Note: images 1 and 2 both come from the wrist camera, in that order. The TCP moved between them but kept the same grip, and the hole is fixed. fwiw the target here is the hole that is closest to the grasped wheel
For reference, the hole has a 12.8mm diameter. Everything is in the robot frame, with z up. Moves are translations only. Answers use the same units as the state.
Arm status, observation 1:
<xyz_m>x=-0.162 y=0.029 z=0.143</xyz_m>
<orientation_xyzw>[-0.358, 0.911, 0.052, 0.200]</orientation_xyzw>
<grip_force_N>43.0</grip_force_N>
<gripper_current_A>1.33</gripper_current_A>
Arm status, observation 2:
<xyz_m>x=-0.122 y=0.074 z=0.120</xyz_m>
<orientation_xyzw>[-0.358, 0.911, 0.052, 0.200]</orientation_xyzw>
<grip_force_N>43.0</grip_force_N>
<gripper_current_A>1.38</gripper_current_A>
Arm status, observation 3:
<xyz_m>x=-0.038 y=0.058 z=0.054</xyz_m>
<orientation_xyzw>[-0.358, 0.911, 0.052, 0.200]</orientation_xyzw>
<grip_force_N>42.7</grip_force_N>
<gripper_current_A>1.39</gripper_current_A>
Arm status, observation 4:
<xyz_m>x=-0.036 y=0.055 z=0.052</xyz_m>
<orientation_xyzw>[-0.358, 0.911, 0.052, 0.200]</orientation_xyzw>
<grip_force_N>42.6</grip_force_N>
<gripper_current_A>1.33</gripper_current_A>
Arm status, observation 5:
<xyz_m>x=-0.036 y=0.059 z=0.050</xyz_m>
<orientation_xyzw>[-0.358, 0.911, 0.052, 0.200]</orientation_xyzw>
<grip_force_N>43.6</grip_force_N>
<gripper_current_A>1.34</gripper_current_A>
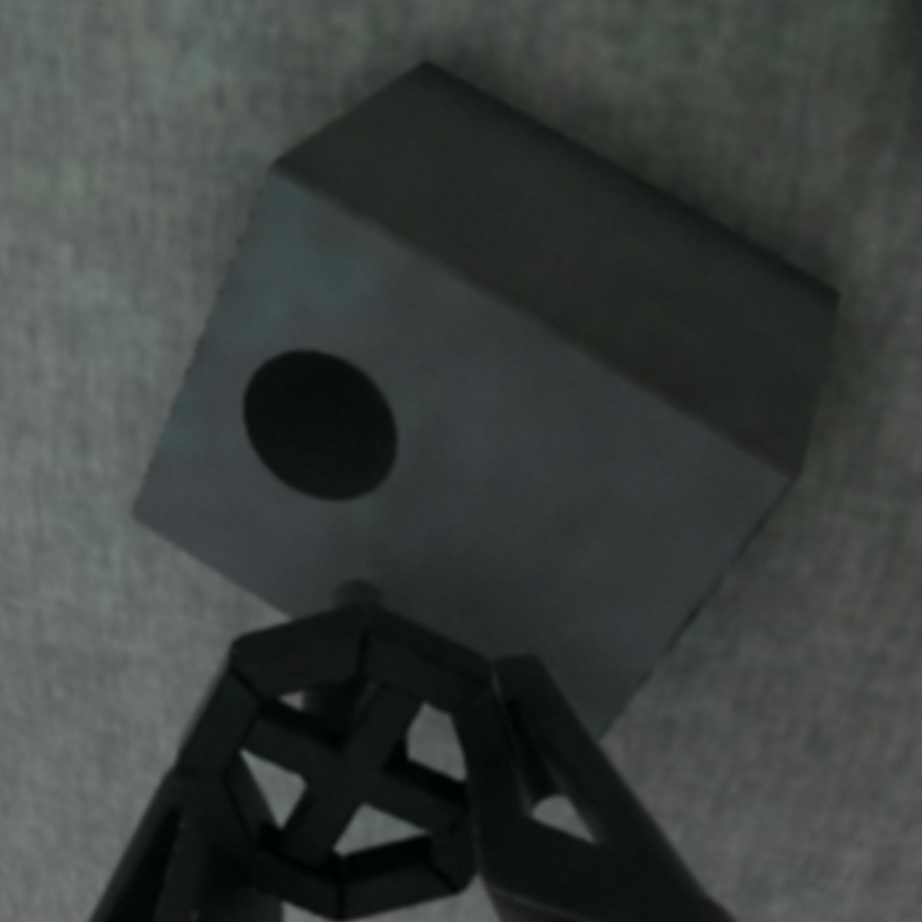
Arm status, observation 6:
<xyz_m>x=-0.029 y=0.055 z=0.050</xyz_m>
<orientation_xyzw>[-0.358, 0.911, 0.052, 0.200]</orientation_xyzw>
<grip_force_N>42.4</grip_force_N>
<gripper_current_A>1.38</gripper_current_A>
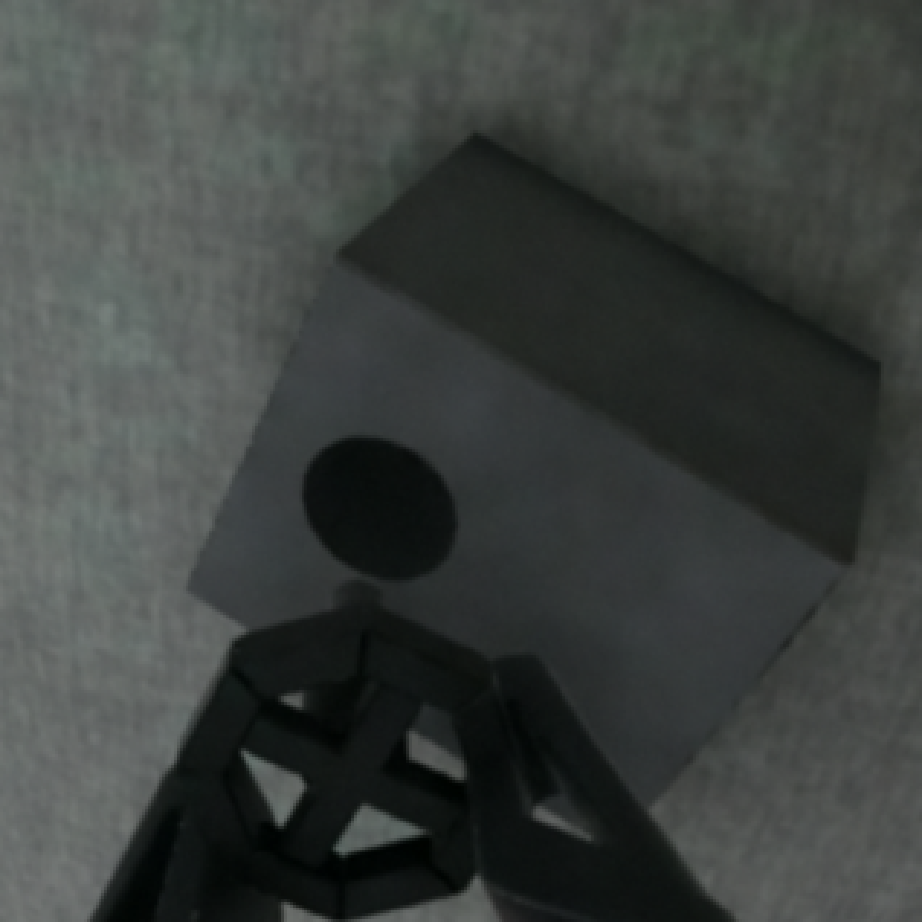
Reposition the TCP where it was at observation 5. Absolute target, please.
x=-0.036 y=0.059 z=0.050
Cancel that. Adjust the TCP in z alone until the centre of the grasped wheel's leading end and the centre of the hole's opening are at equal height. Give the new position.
x=-0.029 y=0.055 z=0.047
